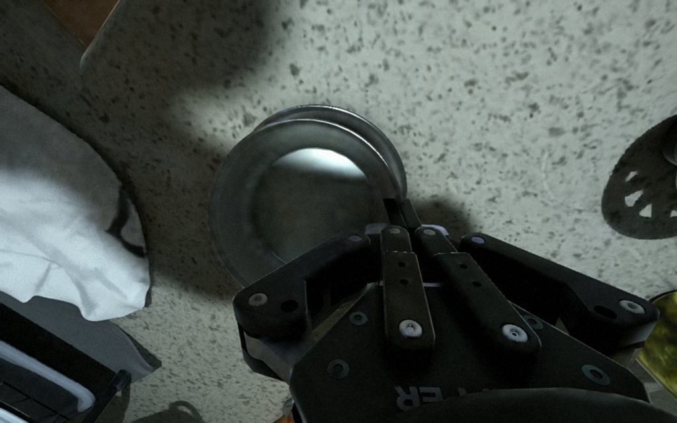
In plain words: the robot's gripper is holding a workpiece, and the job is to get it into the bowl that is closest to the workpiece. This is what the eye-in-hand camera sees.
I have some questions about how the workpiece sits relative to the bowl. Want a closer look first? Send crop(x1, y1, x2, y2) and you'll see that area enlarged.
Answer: crop(190, 0, 510, 320)
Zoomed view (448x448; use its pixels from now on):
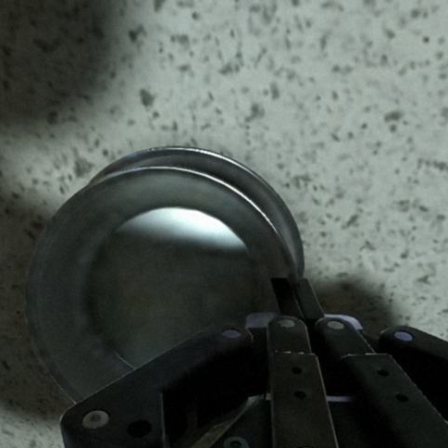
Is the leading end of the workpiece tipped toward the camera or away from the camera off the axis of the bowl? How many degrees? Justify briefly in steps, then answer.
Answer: Leading end at (175, 294)
30 mm back along its center line: (164, 304)
If it were straight, that would be at (164, 328)
The difference has a component of 20.1 px toward the camera
At about 1.93 px/mm, that's 20.1 / 1.93 = 10.4 mm
Its tail end leans asin(10.4 / 30) = 20° that way, so its leading end points away from the camera
=> 20° away
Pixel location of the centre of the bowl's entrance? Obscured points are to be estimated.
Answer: (181, 274)
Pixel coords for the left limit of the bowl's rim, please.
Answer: (69, 235)
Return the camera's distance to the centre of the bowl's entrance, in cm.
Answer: 22.4 cm
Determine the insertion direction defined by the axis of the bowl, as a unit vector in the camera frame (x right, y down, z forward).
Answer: [0.09, -0.48, 0.87]
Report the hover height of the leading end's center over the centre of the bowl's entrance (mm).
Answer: 23.6
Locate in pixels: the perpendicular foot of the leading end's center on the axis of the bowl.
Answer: (173, 294)
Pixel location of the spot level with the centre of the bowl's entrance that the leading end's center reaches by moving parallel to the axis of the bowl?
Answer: (182, 274)
